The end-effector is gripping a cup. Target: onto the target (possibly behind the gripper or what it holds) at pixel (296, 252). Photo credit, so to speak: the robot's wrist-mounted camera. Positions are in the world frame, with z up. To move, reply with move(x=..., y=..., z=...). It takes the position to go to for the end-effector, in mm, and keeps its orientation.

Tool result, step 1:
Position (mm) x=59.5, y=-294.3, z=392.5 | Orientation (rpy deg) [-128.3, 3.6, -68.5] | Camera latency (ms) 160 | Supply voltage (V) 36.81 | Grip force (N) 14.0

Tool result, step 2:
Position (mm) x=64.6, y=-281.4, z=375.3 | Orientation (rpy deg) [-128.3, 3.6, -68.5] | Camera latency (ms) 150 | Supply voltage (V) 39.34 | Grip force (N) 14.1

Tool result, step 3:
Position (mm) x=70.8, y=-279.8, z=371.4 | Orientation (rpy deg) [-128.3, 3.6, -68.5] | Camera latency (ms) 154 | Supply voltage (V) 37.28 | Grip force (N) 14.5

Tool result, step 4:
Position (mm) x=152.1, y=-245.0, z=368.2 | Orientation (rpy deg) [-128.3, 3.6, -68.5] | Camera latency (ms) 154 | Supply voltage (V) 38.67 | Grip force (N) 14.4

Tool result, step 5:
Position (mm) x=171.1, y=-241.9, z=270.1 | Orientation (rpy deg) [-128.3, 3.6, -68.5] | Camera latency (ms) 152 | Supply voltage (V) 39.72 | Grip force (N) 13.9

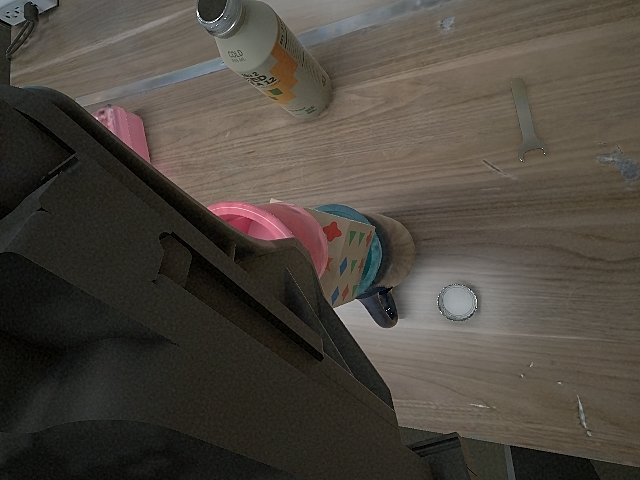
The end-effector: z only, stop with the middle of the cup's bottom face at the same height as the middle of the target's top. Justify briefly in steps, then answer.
Now at x=171.1, y=-241.9, z=270.1
Move by x=0.0, y=0.0, z=-15.0
x: 171.1 + 0.0 = 171.1
y: -241.9 + 0.0 = -241.9
z: 270.1 - 15.0 = 255.1
So: move(x=171.1, y=-241.9, z=255.1)
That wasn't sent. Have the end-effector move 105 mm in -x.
move(x=66.1, y=-241.9, z=270.1)
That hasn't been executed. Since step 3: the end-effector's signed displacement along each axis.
x=100.3, y=37.9, z=-101.3
